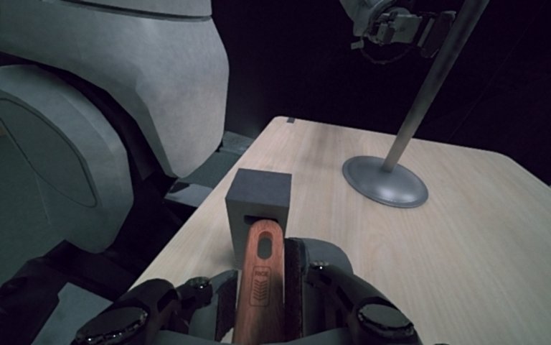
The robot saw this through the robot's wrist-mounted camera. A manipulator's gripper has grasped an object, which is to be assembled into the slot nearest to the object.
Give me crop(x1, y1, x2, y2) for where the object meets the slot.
crop(170, 125, 390, 345)
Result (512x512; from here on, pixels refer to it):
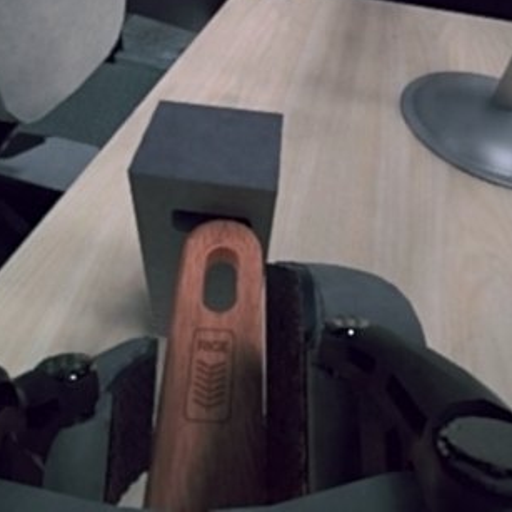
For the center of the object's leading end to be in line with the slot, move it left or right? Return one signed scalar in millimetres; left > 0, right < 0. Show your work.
Leading end at x=224, y=225, slot at x=210, y=225
Gap along the axis ≈ 1.9 mm
Pushed straight in, it lands at x=225, y=221
Its miss has a component of 13.4 px right
Scale that way ≈ 2.96 px/mm
Offset = 13.4 / 2.96 = 4.5 mm
So: 4.5
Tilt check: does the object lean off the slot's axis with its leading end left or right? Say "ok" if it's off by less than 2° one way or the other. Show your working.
Leading end at x=224, y=225
50 mm back along its center line: x=211, y=403
If it were straight, that would be at x=193, y=400
The difference has a component of 18.6 px right
At about 4.19 px/mm, that's 18.6 / 4.19 = 4.4 mm
Its back end leans asin(4.4 / 50) = 5° that way, so its leading end points left
So: left
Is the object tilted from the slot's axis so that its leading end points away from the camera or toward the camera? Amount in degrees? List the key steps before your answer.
If it were straight, the object would be seen about 54° from end-on
It's seen about 55° from end-on
Its back end leans 55 - 54 = 1° away from the camera, so its leading end points toward the camera
So: toward, 1°
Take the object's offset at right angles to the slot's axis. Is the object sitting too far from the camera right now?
No
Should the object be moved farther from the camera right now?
Yes
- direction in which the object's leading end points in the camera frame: [0.02, -0.64, 0.77]
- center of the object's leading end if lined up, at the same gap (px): x=209, y=229
